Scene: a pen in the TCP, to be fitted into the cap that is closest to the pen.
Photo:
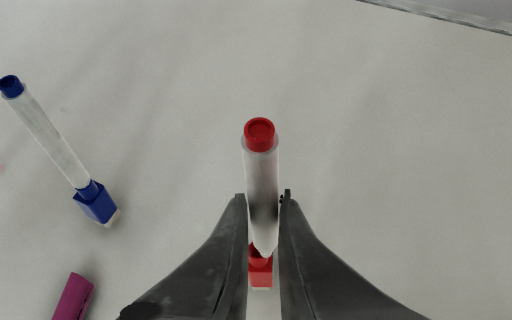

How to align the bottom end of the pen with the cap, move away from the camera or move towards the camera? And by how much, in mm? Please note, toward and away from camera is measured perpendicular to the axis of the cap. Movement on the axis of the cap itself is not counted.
9.1 mm away

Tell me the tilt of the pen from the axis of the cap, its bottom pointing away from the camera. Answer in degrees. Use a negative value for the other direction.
1

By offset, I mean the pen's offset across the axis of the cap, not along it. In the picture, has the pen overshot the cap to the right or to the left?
It has overshot to the right.

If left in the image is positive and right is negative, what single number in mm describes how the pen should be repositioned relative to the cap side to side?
+3.5 mm

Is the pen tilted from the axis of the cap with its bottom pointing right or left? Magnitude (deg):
0 degrees

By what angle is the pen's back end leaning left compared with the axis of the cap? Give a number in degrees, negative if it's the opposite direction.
0
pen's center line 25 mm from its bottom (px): (264, 230)
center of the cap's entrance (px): (257, 249)
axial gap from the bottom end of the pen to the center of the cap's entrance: 16.0 mm
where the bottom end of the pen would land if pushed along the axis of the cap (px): (267, 268)
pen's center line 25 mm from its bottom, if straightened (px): (264, 229)
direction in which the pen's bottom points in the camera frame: [0.04, 0.53, 0.85]
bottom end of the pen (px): (266, 255)
